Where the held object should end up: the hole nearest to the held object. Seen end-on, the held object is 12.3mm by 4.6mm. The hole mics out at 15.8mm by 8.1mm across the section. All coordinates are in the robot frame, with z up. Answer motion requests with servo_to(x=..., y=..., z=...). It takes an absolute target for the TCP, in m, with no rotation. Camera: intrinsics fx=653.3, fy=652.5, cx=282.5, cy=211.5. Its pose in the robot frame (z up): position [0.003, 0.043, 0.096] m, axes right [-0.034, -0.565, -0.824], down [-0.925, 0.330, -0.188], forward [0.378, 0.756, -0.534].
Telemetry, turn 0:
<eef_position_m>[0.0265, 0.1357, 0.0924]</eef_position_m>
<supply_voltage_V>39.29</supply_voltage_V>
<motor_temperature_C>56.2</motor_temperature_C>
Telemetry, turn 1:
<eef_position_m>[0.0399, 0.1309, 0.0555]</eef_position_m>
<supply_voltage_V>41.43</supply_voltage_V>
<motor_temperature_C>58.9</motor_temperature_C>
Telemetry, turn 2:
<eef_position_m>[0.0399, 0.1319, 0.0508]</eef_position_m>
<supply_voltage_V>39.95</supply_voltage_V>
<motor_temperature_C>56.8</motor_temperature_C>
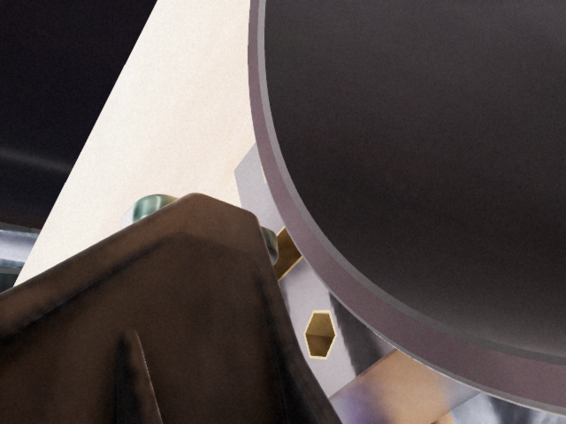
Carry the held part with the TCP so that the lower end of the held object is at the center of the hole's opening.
servo_to(x=0.0451, y=0.1329, z=0.0439)
